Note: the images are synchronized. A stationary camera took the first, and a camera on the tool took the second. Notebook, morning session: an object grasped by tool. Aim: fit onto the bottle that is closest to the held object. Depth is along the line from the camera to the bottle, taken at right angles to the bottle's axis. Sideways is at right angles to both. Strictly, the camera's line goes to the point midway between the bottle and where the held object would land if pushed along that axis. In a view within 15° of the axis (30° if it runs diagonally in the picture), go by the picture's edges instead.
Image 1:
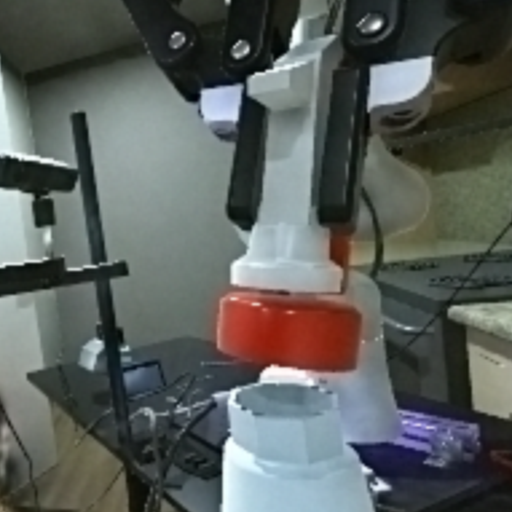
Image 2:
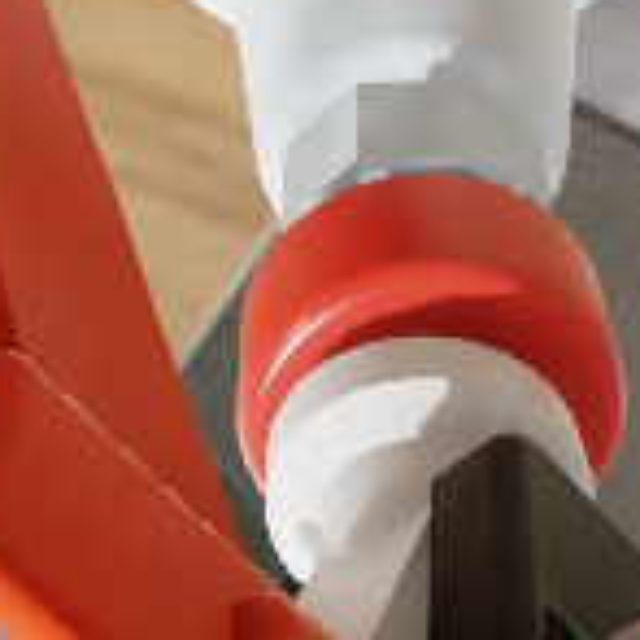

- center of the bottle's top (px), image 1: [281, 398]
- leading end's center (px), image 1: [282, 355]
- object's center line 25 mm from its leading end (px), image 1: [290, 262]
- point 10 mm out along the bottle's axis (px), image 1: [277, 362]
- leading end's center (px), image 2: [423, 332]
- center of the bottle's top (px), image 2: [418, 258]
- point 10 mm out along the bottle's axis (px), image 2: [422, 333]
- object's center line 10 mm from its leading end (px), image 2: [431, 398]
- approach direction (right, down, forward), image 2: [-0.04, -0.61, 0.79]
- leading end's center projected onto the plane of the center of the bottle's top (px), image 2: [418, 244]
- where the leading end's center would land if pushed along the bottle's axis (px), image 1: [287, 397]

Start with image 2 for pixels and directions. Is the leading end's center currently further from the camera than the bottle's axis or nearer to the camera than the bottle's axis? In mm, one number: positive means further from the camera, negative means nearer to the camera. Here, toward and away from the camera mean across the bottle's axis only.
-2

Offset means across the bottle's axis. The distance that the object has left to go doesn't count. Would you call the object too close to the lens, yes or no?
Yes

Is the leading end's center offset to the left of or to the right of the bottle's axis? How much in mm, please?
0 mm

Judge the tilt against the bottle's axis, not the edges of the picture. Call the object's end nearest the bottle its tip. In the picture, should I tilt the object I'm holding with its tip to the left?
No

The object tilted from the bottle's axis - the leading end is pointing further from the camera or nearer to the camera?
further

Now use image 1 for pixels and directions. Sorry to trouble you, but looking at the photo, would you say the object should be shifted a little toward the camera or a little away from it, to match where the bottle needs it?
toward

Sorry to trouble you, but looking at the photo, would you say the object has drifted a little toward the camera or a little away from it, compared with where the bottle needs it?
away
